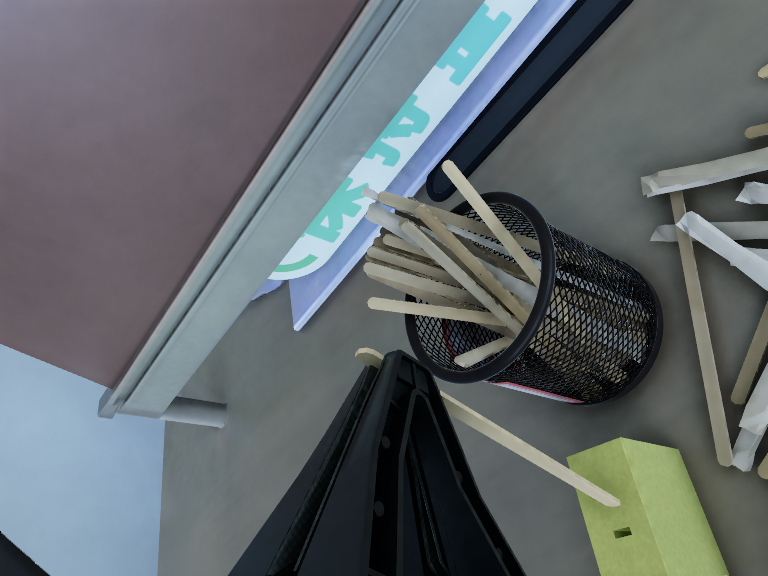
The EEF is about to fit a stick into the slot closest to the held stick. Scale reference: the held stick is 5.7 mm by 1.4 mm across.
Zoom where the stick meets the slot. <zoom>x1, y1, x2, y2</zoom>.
<zoom>570, 440, 690, 560</zoom>
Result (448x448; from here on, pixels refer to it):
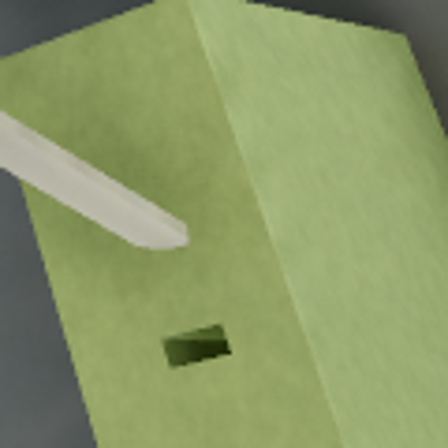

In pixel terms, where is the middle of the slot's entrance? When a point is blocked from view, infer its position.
[195, 346]

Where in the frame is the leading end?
[171, 241]

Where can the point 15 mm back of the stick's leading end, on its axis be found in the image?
[101, 199]

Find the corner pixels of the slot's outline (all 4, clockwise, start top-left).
[160, 338], [221, 323], [231, 354], [170, 369]

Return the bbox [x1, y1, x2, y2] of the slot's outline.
[160, 323, 231, 369]

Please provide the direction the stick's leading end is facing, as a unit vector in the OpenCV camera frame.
[0.69, 0.49, 0.53]

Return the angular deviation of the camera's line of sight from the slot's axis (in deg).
30.1

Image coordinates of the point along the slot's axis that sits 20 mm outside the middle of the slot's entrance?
[86, 342]

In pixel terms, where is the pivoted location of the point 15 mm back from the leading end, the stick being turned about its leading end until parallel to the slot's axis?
[89, 234]

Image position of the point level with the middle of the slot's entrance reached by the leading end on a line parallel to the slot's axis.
[198, 243]

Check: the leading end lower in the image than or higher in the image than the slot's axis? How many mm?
10.1 mm higher

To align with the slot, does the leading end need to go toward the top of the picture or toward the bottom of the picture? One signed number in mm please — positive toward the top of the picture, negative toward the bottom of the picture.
-10.1

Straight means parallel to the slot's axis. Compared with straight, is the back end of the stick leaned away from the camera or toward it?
Toward the camera
